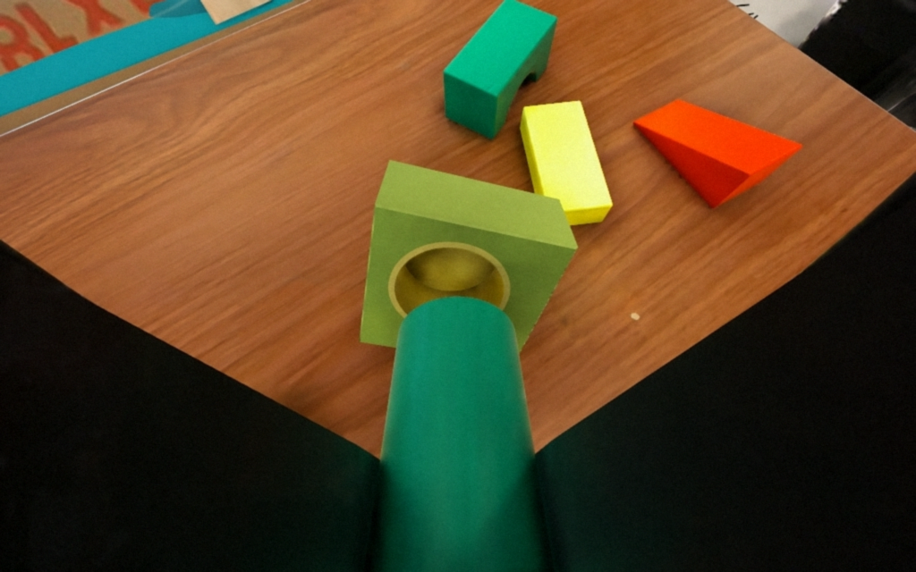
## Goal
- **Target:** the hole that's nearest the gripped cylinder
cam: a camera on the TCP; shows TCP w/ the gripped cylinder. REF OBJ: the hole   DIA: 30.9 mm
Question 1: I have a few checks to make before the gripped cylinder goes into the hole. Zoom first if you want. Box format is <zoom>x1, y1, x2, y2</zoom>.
<zoom>130, 32, 670, 572</zoom>
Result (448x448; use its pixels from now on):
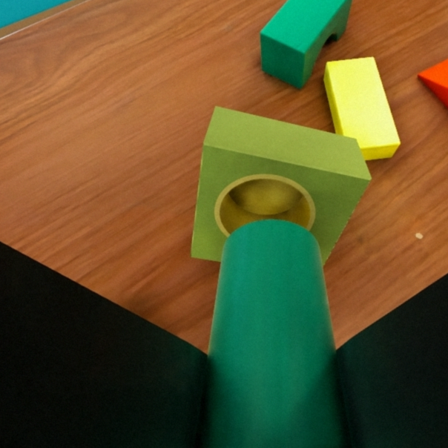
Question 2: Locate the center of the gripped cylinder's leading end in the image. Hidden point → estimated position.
(271, 252)
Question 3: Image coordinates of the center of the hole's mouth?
(265, 216)
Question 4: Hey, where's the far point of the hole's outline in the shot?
(264, 247)
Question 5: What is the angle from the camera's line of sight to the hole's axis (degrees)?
42.2 deg
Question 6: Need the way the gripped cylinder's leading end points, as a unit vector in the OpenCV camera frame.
[0.00, -0.67, 0.74]
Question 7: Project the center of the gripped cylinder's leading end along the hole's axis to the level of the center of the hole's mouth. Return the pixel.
(271, 220)
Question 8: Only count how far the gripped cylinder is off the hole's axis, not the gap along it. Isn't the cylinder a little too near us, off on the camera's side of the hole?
No
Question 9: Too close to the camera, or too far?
Too far.
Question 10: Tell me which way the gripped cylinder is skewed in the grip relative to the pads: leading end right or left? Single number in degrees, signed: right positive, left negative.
1.3
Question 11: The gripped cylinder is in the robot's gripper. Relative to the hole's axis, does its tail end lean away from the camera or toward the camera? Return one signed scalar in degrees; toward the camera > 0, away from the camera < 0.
-0.6
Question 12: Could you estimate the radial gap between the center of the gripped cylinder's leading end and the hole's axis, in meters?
0.0031 m
